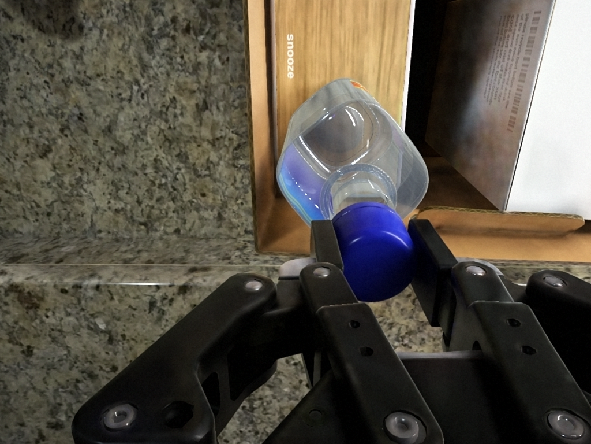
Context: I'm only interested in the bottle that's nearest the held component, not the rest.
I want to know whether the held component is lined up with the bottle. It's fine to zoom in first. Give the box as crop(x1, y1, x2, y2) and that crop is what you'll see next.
crop(280, 150, 450, 320)
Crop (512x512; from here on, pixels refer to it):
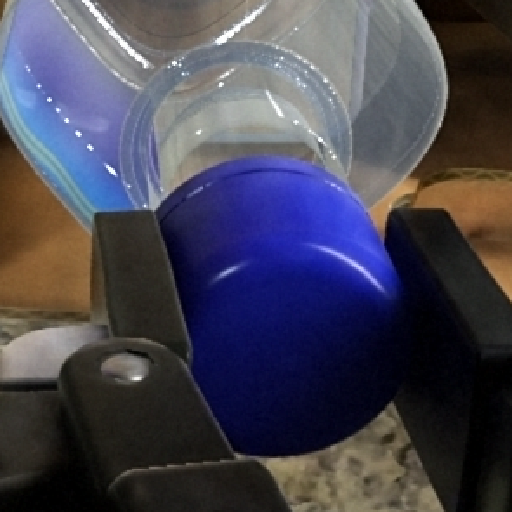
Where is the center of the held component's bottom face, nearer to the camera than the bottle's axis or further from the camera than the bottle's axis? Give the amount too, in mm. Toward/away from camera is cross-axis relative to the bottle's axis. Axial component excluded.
5.9 mm further
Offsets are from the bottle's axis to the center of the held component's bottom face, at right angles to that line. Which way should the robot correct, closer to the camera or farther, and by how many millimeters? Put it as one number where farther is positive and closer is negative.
-5.9 mm
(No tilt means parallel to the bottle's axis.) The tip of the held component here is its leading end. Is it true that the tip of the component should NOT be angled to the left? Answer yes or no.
yes
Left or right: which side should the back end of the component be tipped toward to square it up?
Left
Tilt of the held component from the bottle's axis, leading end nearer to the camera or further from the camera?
nearer
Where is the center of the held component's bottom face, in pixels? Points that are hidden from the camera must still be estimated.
[255, 264]
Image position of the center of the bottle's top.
[250, 208]
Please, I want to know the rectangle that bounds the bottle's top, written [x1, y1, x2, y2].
[150, 113, 351, 298]
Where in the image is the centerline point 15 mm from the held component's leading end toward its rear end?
[276, 328]
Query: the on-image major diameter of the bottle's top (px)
202
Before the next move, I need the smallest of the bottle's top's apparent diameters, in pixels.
183
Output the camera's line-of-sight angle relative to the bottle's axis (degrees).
23
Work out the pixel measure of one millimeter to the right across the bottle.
8.0
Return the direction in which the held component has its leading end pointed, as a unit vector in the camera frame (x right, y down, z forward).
[-0.03, -0.46, 0.89]
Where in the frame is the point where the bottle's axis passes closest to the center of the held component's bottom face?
[253, 220]
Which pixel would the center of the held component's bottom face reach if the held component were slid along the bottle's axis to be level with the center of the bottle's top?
[252, 251]
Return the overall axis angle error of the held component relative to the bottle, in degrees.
7
